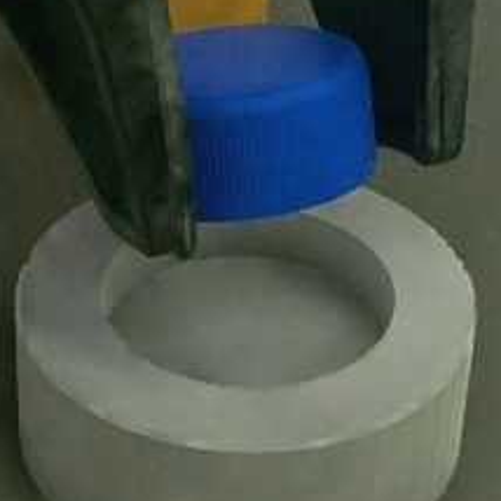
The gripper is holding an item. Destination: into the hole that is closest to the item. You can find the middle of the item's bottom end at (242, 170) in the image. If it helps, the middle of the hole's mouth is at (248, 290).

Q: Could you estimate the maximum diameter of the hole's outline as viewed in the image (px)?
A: 294 px

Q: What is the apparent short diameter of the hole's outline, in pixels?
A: 181 px

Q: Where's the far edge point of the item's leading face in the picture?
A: (249, 124)

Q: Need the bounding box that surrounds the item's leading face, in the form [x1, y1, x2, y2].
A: [106, 124, 377, 222]

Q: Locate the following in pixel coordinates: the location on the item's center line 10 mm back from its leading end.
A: (234, 87)

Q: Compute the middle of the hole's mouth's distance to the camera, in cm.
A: 22.4 cm

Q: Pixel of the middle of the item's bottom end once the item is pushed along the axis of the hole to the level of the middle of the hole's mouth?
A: (237, 278)

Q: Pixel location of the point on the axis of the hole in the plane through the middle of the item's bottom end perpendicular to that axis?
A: (254, 181)

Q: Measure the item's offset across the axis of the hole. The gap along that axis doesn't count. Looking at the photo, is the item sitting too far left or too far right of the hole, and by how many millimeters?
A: Too far left, 1 mm

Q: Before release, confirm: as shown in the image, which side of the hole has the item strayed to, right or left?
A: Left

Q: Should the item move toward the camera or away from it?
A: toward

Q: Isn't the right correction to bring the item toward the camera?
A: Yes

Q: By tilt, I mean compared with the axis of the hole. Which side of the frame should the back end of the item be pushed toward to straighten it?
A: Right

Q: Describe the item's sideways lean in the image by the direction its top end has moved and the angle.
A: Left, 7.8°

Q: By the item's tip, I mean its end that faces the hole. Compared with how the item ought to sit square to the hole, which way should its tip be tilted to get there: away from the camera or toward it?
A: Away from the camera

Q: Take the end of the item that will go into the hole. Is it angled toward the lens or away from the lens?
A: Toward the lens
